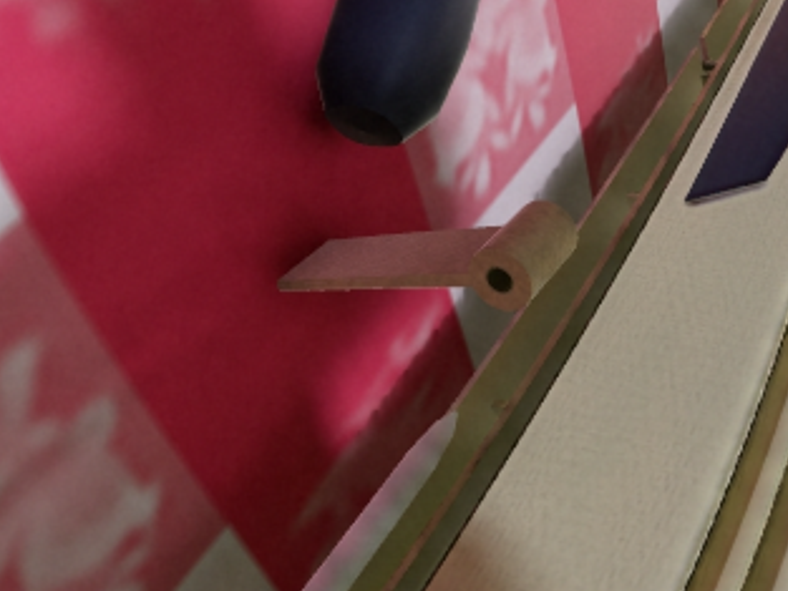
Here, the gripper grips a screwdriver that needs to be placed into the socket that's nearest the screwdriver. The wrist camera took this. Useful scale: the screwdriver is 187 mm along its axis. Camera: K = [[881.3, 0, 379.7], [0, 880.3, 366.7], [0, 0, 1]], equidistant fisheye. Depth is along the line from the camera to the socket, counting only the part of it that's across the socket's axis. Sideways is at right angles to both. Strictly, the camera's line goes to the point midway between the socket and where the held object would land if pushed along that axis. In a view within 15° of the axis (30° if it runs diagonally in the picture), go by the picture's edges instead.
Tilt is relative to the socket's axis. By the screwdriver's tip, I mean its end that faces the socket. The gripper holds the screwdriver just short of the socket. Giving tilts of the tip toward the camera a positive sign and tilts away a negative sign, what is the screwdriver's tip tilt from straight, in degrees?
-6°

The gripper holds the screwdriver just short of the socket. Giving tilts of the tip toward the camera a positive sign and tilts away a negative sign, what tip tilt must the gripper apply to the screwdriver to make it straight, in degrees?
+6°

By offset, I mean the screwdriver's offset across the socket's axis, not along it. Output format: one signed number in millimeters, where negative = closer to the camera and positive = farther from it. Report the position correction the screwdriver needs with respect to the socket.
-1.0

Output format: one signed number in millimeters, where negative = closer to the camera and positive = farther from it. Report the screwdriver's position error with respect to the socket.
1.0

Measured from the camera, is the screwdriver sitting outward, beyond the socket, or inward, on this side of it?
Outward

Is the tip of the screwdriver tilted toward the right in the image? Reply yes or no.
no

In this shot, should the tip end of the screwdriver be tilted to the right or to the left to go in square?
It should be tilted to the right.

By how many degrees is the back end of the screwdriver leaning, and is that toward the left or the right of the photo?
3°, toward the right.

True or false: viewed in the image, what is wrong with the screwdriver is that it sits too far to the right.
True

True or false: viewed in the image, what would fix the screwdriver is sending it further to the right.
False

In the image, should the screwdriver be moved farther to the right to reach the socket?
No
